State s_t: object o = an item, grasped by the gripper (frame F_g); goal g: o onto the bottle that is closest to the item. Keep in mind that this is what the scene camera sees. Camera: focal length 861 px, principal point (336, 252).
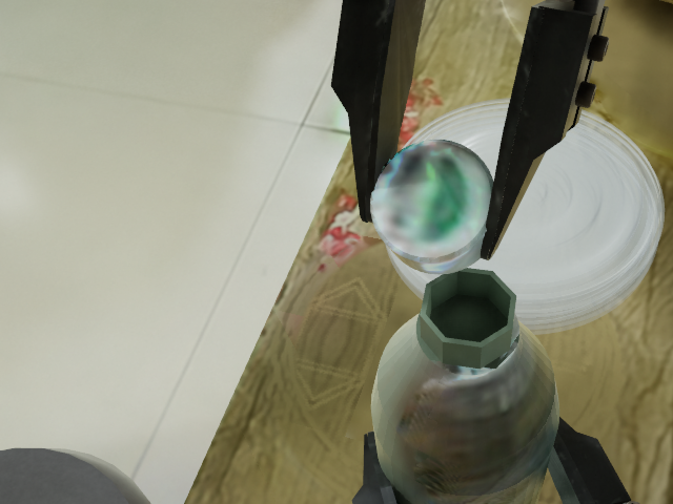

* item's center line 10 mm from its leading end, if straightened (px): (440, 189)
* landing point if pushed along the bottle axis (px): (441, 259)
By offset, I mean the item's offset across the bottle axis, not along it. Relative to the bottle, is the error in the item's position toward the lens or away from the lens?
Away from the lens
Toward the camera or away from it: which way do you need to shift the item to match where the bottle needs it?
Toward
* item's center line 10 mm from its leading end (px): (434, 203)
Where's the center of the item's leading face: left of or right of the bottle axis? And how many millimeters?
7.2 mm left
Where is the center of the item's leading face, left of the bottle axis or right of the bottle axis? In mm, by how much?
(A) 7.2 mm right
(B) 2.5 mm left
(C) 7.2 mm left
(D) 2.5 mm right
C
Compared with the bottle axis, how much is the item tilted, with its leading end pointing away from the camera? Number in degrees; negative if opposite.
22
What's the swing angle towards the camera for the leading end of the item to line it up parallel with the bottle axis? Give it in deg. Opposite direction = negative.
22
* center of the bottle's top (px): (468, 305)
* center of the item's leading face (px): (440, 215)
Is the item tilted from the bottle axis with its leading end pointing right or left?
right
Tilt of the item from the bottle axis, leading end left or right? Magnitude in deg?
9° right
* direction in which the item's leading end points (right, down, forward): [0.27, 0.25, 0.93]
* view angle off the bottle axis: 33°
